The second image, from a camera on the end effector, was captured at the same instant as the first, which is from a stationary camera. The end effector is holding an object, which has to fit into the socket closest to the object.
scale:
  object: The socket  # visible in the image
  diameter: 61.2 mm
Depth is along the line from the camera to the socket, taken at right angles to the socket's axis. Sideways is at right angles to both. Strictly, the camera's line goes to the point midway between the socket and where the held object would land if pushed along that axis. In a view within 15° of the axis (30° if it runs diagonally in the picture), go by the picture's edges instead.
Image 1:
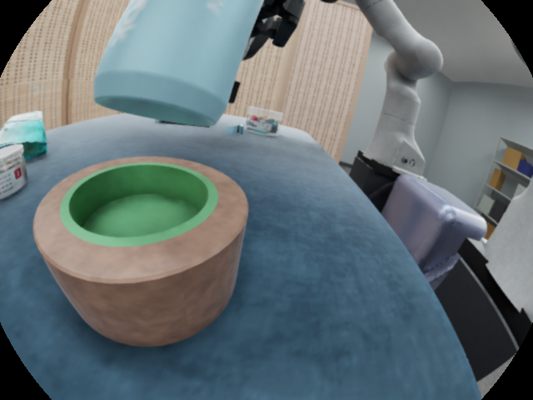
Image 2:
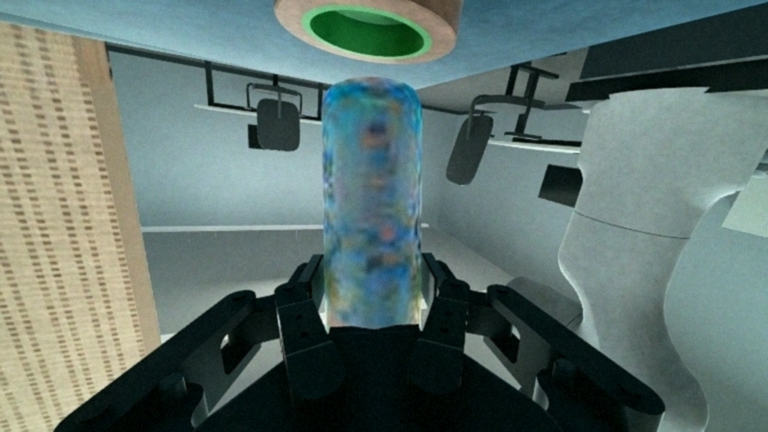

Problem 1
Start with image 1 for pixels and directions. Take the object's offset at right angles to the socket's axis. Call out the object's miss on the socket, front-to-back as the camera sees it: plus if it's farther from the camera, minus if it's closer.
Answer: +4.1 mm
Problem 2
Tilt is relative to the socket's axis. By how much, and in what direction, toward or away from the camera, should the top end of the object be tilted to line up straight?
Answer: 12° toward the camera
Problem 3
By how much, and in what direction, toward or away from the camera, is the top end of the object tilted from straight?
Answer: 12° away from the camera
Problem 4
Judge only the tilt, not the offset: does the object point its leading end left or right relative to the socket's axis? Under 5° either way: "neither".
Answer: left
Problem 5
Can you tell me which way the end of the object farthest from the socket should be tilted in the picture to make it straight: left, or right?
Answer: Left
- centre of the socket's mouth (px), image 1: (137, 189)
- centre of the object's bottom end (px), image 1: (154, 113)
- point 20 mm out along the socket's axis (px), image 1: (135, 142)
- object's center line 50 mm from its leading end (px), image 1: (194, 11)
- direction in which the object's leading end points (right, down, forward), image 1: [-0.24, 0.96, 0.18]
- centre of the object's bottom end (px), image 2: (372, 98)
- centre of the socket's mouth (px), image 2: (368, 38)
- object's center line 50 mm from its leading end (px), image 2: (372, 188)
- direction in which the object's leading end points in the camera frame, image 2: [0.00, -1.00, -0.05]
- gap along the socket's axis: 30.6 mm
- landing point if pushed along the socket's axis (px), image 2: (378, 35)
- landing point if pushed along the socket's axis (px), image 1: (152, 184)
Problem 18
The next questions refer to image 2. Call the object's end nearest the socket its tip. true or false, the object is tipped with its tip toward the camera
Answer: false
